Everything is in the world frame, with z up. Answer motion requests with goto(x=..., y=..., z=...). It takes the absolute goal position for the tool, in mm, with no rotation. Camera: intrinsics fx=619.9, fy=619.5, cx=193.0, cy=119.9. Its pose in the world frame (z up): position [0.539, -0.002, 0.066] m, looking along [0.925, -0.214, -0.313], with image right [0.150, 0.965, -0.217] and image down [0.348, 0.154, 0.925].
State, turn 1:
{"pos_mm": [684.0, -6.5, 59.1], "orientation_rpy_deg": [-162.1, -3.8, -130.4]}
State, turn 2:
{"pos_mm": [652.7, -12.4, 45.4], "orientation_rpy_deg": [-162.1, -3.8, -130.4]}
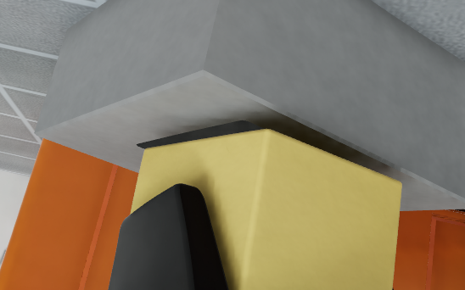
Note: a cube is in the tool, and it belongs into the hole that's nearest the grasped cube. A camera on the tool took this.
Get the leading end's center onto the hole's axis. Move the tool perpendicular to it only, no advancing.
goto(x=670.2, y=-16.9, z=45.4)
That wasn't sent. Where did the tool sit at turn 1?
[684.0, -6.5, 59.1]
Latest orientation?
[-162.1, -3.8, -130.4]
